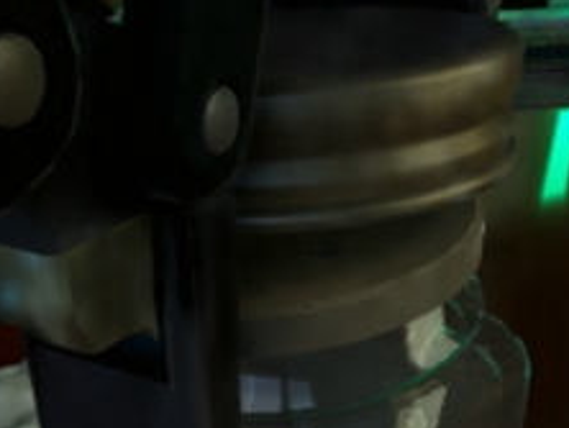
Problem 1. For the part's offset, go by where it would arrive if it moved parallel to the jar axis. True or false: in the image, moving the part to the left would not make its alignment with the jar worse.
True
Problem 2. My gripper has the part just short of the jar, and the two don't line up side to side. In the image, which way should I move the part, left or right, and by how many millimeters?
Left, 1 mm
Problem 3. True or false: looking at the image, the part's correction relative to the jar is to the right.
False
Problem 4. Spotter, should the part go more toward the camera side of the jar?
Yes
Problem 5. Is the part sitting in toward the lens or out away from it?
out
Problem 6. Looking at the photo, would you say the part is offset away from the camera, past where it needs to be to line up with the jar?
Yes
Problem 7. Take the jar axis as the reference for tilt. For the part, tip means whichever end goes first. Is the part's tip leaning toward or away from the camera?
It's leaning toward the camera.
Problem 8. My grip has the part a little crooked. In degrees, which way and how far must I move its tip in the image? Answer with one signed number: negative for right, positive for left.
-5°
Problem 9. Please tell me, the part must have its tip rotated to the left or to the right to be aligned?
To the right.
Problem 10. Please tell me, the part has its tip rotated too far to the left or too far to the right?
Too far to the left.
